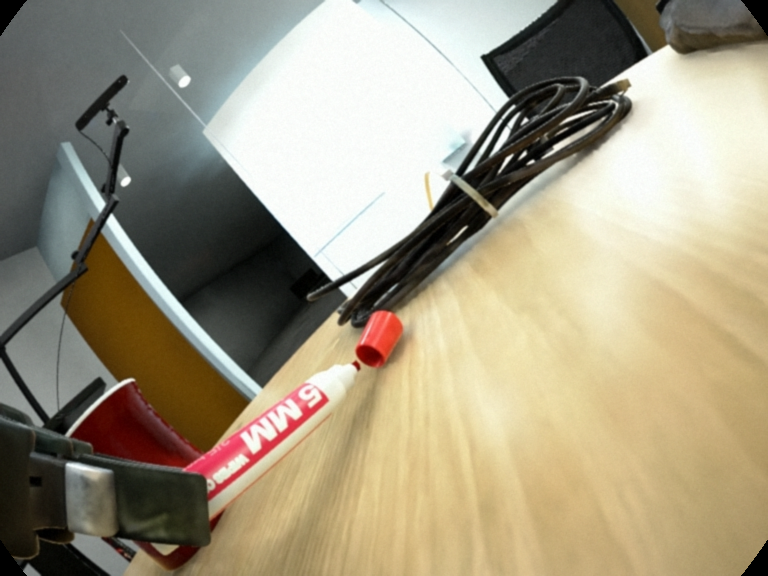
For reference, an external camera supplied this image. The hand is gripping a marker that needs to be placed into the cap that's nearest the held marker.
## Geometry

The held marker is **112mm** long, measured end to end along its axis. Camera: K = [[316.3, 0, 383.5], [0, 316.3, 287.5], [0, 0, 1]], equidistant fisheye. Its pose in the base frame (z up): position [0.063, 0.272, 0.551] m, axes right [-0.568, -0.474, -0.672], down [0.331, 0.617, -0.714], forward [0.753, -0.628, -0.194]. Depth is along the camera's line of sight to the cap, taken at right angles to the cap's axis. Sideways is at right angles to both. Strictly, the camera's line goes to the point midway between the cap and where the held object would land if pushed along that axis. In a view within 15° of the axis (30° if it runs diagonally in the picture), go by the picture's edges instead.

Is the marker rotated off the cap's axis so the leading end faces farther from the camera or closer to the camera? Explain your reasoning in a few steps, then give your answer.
If it were straight, the marker would be seen about 54° from end-on
It's seen about 49° from end-on
Its back end leans 54 - 49 = 5° closer to the camera, so its leading end points farther from the camera
=> farther
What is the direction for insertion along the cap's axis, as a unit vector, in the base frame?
[0.21, -0.98, 0.00]
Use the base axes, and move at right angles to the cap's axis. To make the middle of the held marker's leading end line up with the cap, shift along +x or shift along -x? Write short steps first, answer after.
Move right ≈ 3.0 mm, along [-0.38, -0.08, -0.92]
Move farther from the camera ≈ -3.1 mm, along [0.90, 0.19, -0.38]
x: 3.0 × -0.38 + -3.1 × 0.9 = -3.9 mm
=> -x
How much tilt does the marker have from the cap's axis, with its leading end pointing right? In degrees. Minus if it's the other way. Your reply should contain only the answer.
14
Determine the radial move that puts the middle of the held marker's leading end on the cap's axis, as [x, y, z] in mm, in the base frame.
[-3.9, -0.8, -1.5]
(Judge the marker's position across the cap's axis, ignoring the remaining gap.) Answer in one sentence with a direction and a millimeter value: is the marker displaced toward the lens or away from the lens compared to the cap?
It is displaced 3.1 mm away from the lens.
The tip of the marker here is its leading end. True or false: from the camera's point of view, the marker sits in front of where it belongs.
False
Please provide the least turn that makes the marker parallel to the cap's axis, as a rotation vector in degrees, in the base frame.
[-15, -3, 0]
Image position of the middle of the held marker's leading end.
(358, 362)
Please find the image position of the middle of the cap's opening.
(369, 356)
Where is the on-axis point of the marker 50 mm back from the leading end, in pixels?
(280, 427)
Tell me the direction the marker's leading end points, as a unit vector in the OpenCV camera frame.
[0.52, -0.32, 0.79]
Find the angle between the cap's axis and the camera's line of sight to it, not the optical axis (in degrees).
52°
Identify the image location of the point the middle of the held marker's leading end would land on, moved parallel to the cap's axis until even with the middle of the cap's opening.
(362, 356)
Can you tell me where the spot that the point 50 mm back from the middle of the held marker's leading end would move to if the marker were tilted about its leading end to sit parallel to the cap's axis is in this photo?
(305, 452)
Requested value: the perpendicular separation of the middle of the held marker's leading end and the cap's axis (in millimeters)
4.3 mm
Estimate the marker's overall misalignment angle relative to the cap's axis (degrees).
16°
